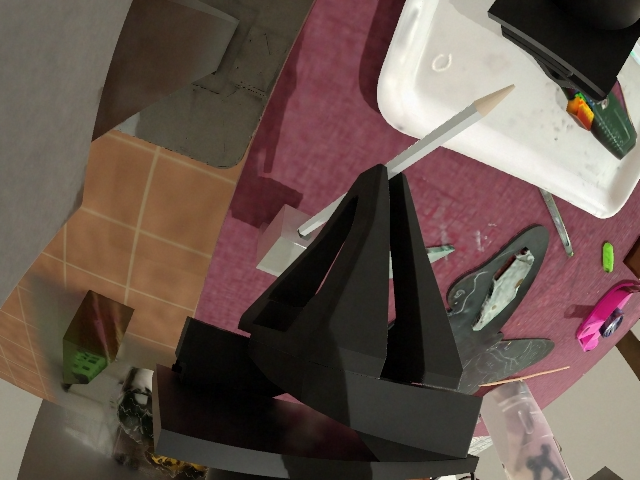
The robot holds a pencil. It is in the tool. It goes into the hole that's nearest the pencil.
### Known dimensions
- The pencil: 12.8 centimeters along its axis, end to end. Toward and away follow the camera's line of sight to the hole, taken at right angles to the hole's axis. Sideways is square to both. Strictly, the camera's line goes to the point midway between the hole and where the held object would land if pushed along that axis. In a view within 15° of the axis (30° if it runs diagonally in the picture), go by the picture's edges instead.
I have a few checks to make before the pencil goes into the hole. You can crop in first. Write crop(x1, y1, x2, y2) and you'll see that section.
crop(260, 170, 360, 270)
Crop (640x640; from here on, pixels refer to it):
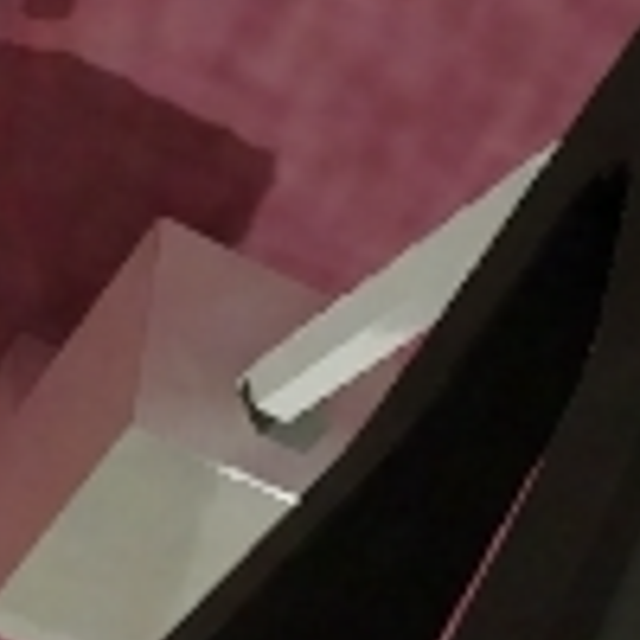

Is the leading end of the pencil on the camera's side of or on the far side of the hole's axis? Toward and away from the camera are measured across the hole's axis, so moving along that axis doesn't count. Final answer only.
camera's side

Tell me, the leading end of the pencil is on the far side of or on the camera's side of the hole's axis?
camera's side

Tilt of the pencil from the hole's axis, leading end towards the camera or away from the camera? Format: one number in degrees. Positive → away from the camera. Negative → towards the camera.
17
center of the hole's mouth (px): (284, 406)
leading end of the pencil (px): (278, 386)
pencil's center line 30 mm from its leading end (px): (469, 251)
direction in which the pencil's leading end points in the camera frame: [-0.51, 0.31, 0.80]
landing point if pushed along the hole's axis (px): (233, 439)
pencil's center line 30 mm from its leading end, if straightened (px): (477, 155)
